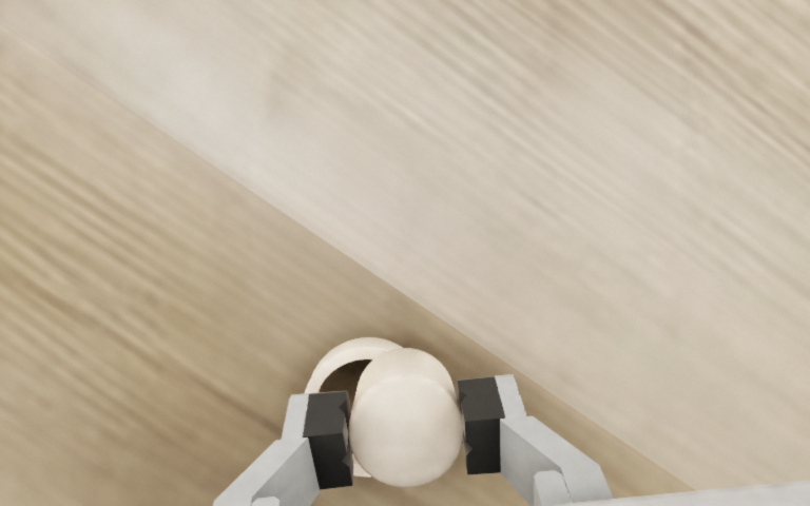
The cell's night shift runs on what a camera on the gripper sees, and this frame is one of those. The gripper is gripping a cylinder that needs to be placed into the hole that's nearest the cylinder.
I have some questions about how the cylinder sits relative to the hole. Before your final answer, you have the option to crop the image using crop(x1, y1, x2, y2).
crop(260, 166, 600, 506)
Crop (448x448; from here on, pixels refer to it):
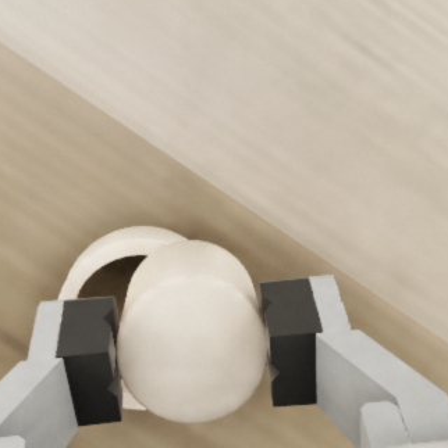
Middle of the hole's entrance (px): [140, 325]
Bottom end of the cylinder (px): [191, 302]
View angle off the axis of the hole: 20 degrees
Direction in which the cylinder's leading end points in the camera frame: [-0.01, -0.08, 1.00]
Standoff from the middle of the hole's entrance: 3 mm
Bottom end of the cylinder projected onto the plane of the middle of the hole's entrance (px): [190, 297]

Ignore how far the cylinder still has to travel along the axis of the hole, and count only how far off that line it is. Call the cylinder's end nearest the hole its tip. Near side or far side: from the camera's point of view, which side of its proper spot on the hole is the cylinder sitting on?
Near side

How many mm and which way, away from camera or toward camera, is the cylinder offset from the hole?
7 mm toward the camera.
